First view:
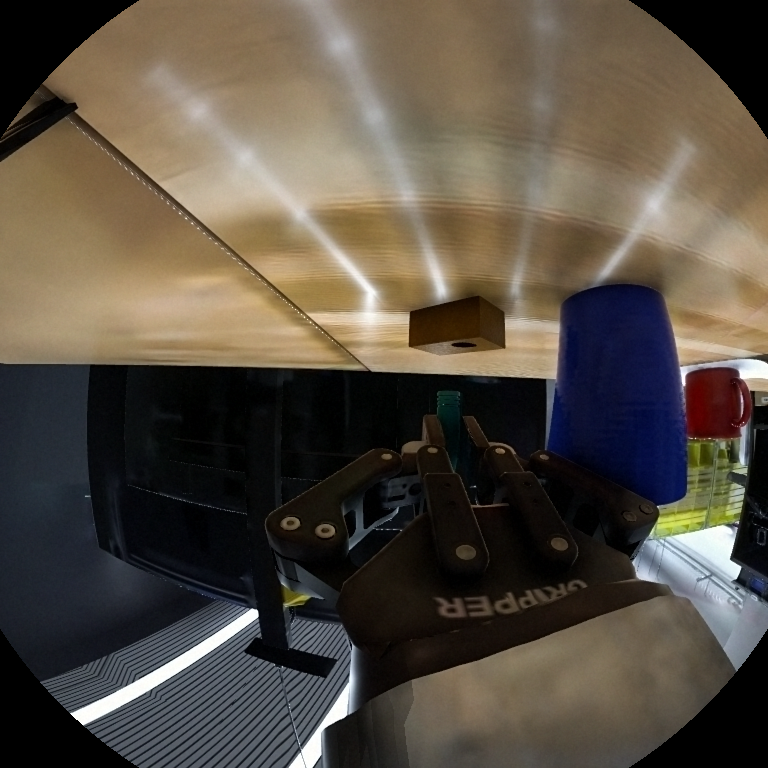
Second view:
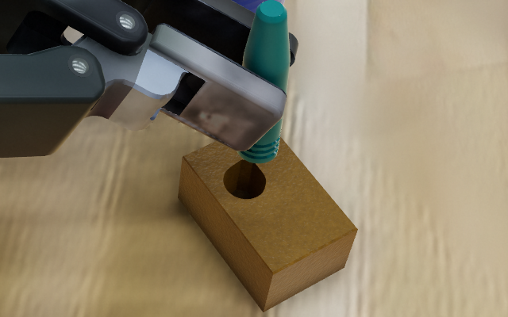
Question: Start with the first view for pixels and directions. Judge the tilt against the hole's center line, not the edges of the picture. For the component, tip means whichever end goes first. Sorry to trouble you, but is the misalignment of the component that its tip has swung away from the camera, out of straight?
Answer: Yes
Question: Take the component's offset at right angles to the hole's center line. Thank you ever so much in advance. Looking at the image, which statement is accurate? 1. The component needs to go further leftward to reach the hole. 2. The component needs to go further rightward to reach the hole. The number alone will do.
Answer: 2
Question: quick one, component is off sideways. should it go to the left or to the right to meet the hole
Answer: to the right
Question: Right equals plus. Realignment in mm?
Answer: 7.4 mm
